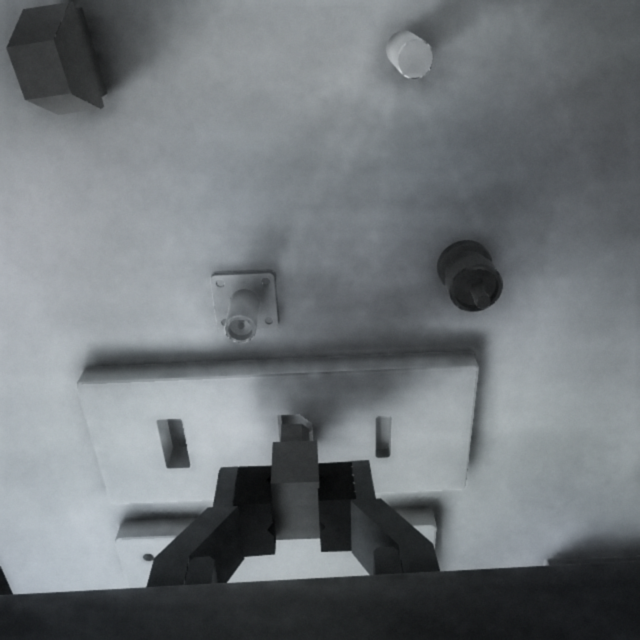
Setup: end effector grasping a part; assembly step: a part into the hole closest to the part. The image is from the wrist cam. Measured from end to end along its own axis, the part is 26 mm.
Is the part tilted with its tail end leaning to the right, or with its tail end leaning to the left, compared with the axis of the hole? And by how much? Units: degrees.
right, 1°

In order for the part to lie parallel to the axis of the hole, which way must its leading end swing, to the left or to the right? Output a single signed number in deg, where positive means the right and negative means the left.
1

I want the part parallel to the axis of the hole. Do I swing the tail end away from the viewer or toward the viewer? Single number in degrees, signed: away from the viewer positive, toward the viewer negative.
0

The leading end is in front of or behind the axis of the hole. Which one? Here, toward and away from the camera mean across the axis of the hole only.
in front

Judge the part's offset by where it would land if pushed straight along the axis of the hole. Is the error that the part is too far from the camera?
No

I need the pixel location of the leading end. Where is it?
(295,445)

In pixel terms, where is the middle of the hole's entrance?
(296,439)

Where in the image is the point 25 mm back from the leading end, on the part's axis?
(296,509)

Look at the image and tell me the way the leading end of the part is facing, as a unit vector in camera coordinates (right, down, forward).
[-0.04, -0.50, 0.87]

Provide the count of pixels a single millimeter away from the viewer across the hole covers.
2.5

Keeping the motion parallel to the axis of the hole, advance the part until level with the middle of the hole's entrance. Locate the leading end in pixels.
(296,435)
